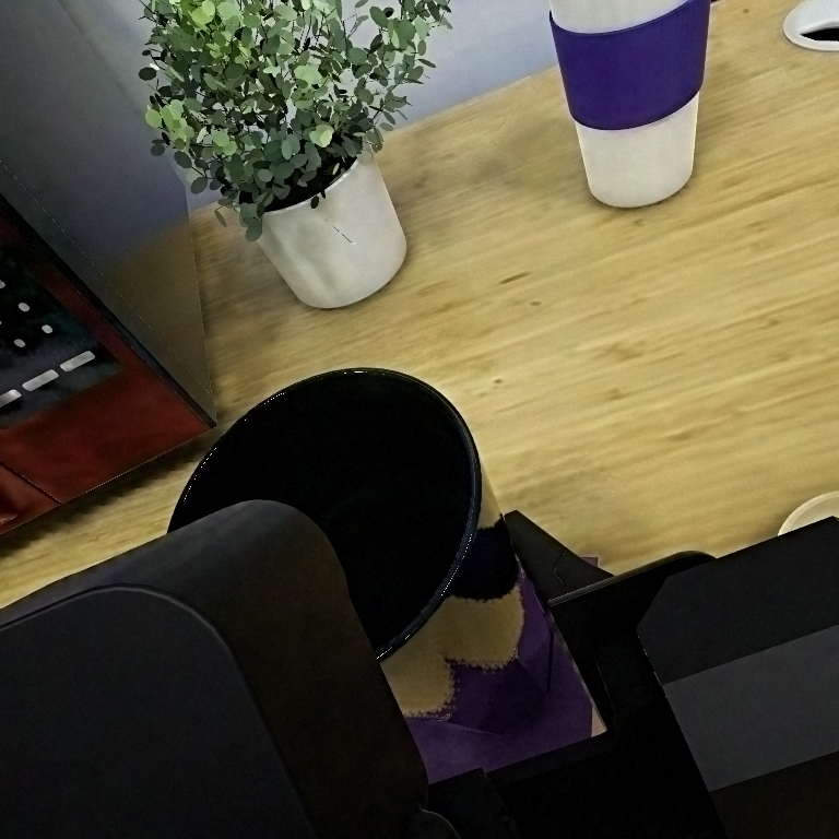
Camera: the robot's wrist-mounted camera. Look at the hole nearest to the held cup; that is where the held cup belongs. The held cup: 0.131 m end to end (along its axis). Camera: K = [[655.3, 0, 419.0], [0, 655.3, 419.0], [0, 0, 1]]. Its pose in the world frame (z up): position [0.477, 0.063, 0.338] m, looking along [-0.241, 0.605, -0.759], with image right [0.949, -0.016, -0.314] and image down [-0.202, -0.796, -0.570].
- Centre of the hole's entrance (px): (476, 650)
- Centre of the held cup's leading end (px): (482, 659)
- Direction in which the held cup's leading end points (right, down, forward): [0.36, 0.53, 0.77]
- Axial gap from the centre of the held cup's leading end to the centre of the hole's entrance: 2 mm
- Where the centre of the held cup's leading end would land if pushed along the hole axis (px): (483, 660)
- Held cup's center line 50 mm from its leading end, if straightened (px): (443, 612)
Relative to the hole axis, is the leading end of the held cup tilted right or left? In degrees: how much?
Right, 3°
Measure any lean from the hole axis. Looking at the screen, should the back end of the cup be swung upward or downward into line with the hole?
upward
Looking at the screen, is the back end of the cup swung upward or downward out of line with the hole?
downward
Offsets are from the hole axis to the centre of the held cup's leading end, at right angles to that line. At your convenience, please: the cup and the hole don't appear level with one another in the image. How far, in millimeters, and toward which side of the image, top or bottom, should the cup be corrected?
Toward the top, 4 mm
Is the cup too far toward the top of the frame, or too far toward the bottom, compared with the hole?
Too far toward the bottom
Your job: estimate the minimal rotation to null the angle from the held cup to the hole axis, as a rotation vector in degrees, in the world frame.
[-2, 3, 0]
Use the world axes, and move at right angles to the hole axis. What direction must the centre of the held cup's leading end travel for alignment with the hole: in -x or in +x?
-x
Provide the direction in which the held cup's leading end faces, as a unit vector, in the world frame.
[0.05, 0.04, -1.00]
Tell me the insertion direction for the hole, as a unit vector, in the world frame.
[0.00, 0.00, -1.00]
